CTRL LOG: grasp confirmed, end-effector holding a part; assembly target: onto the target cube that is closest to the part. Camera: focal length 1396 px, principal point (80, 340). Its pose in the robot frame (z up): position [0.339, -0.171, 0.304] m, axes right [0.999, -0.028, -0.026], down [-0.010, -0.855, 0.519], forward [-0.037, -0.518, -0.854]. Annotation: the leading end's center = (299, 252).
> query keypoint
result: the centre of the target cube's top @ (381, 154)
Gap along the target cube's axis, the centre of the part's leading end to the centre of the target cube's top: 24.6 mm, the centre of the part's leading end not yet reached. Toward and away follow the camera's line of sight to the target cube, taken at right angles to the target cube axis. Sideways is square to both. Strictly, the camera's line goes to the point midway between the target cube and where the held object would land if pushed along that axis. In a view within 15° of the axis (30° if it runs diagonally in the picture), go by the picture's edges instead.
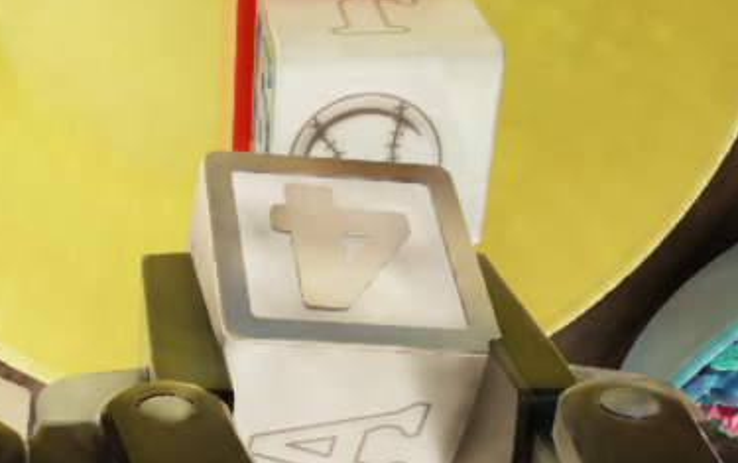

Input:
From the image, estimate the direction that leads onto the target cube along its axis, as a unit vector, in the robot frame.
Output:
[0.00, 0.00, -1.00]
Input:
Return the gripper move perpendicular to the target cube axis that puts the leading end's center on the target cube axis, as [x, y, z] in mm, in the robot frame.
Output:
[13.7, 2.0, 0.0]
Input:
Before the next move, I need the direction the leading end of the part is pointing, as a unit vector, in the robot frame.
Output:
[-0.04, 0.25, -0.97]
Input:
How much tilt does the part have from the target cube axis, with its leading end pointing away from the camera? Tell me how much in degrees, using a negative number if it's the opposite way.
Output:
-14
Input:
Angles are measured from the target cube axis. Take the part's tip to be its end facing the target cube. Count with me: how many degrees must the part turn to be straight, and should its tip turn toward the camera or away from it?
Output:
14 degrees, away from the camera.
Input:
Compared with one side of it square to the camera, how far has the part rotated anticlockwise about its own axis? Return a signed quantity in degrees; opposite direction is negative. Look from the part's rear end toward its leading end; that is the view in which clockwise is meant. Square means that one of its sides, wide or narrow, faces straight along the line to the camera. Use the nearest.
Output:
-20
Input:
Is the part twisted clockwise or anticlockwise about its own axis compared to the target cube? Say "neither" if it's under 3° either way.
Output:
Clockwise
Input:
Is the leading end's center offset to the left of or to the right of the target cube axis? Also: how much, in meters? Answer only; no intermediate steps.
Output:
Left, 0.014 m
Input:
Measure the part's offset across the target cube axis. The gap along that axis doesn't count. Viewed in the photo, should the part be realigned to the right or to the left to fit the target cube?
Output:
Right
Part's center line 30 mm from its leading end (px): (336, 437)
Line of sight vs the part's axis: 43°
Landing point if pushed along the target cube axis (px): (280, 169)
